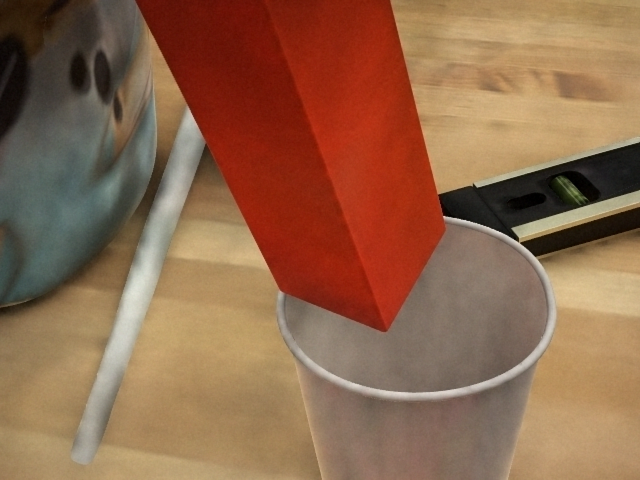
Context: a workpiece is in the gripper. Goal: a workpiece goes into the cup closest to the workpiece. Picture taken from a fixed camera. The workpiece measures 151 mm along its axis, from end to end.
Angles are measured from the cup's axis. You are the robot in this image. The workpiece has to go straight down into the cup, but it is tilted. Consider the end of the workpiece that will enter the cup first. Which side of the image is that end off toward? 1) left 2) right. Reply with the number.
2
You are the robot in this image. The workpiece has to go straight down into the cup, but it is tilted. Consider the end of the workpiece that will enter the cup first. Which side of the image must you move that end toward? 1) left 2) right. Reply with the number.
1
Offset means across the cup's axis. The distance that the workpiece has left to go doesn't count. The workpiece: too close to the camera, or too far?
Too far
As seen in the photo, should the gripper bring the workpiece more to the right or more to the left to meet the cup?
It should bring it more to the right.
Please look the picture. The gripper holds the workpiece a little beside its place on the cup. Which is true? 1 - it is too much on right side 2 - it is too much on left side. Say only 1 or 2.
2
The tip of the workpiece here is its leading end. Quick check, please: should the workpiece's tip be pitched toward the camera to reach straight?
Yes
